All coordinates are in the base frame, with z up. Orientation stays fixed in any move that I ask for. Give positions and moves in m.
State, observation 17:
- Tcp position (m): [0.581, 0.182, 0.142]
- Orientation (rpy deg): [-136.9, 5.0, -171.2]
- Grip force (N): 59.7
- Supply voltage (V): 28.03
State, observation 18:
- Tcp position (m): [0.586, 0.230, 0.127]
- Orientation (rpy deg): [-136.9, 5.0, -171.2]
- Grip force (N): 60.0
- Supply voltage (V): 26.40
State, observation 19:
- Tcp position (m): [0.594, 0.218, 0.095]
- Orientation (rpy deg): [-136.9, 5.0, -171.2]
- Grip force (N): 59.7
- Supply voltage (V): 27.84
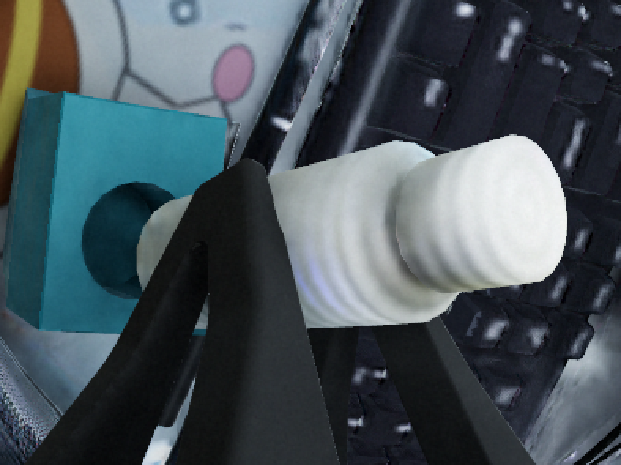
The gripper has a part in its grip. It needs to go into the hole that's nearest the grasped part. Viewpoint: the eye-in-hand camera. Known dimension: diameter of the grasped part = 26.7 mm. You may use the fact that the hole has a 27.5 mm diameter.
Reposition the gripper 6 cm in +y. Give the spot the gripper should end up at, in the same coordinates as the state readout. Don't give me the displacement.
[0.594, 0.278, 0.095]
